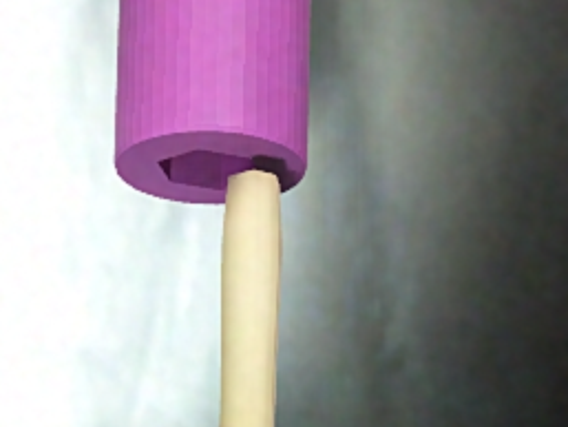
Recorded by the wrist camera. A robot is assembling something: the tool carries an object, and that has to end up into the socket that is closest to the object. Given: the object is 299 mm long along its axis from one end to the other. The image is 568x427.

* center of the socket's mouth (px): [210, 170]
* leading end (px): [254, 169]
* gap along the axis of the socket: 1.8 mm
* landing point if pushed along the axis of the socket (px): [254, 153]
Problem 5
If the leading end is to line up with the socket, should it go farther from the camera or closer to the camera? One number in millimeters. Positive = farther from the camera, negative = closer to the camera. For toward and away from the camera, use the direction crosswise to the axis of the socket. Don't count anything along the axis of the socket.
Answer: 5.0
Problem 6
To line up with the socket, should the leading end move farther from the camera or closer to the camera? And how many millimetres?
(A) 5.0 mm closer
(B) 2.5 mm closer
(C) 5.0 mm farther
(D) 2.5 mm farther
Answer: C
